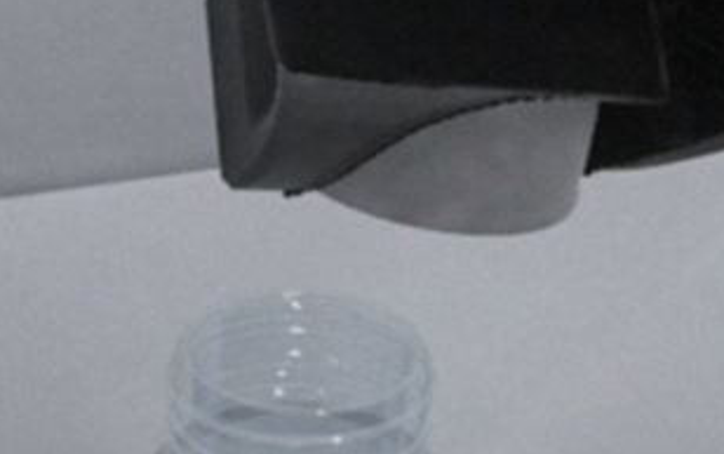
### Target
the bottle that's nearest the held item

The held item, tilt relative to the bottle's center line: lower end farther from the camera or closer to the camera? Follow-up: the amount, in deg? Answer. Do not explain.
1.4° closer
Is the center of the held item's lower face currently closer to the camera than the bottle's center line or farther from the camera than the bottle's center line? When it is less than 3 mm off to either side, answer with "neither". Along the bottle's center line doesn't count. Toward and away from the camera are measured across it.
farther
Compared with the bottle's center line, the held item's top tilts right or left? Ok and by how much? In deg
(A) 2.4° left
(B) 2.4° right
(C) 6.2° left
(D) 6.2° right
D
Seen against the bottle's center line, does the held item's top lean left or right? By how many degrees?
6.2° right
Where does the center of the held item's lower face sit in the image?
(429, 168)
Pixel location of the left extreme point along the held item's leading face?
(278, 141)
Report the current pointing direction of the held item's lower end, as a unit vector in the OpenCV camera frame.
[-0.20, 0.88, 0.43]
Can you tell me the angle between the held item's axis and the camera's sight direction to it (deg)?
68.4
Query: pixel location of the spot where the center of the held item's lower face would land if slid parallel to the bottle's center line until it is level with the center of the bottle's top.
(419, 293)
